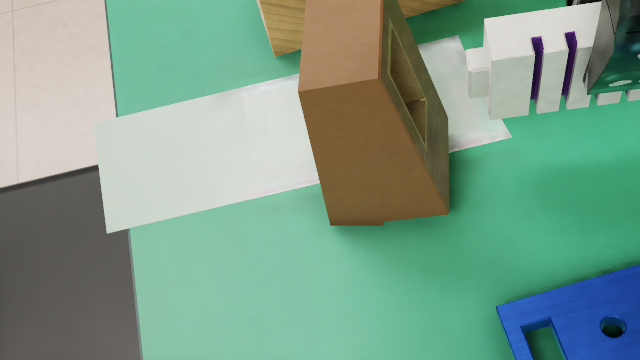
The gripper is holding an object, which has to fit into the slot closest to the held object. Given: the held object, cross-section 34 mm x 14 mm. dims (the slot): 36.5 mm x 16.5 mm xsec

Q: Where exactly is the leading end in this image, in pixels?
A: (466, 74)

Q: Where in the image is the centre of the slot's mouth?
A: (409, 87)

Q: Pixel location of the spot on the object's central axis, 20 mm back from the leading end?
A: (535, 64)

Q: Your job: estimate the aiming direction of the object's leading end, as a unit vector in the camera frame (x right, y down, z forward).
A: [-0.99, 0.13, 0.10]

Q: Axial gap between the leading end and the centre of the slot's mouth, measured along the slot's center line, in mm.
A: 15.1 mm

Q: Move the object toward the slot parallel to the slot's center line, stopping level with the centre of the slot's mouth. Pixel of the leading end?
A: (416, 82)

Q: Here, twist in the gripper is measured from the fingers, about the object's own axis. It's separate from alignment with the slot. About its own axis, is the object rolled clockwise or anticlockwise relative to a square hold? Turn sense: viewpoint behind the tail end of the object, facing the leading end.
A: Anticlockwise

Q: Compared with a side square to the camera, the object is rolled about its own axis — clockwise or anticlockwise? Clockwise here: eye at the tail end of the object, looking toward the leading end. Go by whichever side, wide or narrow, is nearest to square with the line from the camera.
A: Clockwise

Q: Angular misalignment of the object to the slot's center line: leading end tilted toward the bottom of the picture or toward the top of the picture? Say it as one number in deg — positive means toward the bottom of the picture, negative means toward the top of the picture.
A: -1.1

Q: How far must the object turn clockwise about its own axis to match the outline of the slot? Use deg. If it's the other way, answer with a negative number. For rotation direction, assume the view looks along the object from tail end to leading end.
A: +5.3

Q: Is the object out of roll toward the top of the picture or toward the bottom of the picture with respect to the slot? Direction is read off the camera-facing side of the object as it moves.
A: Down

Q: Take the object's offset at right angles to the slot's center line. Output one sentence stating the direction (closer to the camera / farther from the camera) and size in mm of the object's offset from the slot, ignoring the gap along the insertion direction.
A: The object is 11.3 mm farther from the camera.

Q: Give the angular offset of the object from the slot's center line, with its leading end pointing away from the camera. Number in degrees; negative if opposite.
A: -13.4
